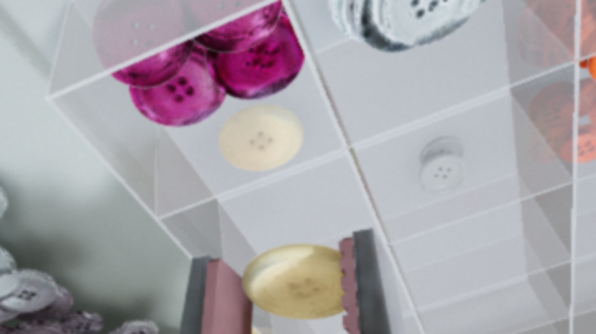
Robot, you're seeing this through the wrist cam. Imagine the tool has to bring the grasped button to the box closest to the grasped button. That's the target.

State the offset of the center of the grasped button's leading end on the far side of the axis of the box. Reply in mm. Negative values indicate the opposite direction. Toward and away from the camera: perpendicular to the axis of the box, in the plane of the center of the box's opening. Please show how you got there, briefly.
Leading end at x=303, y=278, box at x=279, y=233
Gap along the axis ≈ 27.6 mm
Pushed straight in, it lands at x=286, y=195
Its miss has a component of 35.3 px closer to the camera
Scale that way ≈ 2.21 px/mm
Offset = 35.3 / 2.21 = 16.0 mm
Final answer: -16.0
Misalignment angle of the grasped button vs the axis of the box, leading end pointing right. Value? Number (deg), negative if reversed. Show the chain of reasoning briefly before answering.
Leading end at x=303, y=278
10 mm back along its center line: x=303, y=314
If it were straight, that would be at x=311, y=314
The difference has a component of 7.5 px left
At about 4.31 px/mm, that's 7.5 / 4.31 = 1.7 mm
Its tail end leans asin(1.7 / 10) = 10° that way, so its leading end points right
Final answer: 10
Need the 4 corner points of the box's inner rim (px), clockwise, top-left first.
x=158, y=219, x=345, y=149, x=384, y=244, x=228, y=297
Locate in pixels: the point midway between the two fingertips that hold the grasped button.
x=292, y=270
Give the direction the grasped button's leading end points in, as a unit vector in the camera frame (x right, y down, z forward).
[0.05, -0.71, 0.70]
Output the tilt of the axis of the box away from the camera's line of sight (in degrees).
52 degrees
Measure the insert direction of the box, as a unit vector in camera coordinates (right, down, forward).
[-0.13, -0.70, 0.70]
